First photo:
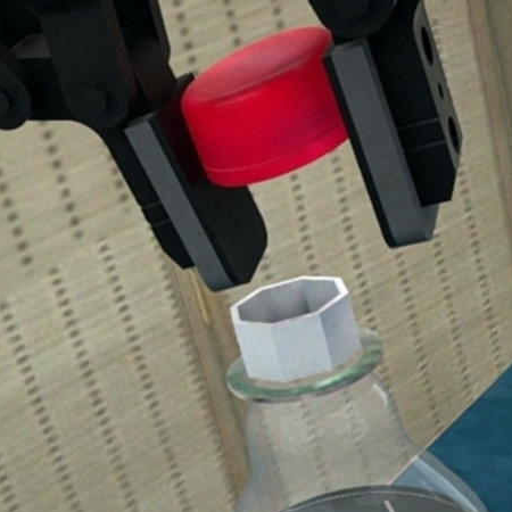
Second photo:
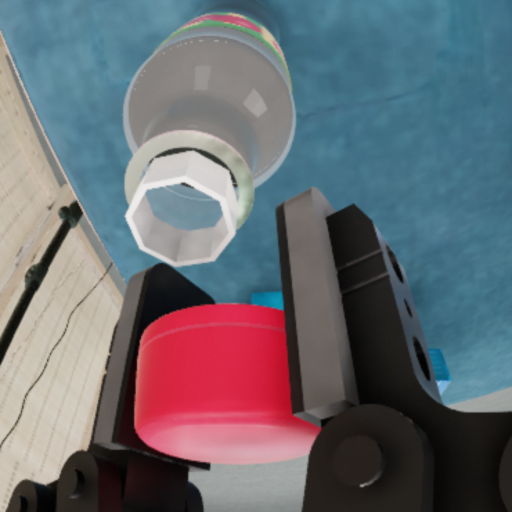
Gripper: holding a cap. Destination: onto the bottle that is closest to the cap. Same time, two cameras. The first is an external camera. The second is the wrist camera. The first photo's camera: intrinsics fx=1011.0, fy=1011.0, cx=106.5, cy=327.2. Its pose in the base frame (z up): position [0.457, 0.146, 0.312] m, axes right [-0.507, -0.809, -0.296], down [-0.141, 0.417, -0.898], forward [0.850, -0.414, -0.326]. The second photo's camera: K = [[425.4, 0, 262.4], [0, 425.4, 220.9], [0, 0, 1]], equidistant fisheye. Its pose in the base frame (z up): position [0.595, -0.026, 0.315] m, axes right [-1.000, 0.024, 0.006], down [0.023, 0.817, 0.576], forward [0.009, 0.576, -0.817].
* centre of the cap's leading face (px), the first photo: (286, 142)
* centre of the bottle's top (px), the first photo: (287, 300)
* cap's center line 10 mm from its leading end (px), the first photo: (265, 92)
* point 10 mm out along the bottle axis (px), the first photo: (275, 255)
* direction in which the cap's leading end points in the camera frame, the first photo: [0.44, 0.80, 0.40]
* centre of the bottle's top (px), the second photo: (179, 224)
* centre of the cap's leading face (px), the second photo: (234, 353)
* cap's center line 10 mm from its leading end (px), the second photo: (233, 410)
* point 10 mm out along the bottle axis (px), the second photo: (172, 253)
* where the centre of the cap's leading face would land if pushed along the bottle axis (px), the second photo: (241, 229)
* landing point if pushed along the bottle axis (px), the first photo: (328, 312)
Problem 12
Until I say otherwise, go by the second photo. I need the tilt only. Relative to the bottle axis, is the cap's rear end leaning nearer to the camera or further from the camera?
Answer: further
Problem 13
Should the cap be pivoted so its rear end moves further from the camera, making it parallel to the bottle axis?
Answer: no
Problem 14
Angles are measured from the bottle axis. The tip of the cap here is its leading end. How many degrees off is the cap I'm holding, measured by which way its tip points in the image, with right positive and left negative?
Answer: -3°
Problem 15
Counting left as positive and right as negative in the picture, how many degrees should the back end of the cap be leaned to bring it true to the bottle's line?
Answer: 3°
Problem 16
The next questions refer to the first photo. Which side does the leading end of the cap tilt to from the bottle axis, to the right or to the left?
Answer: right
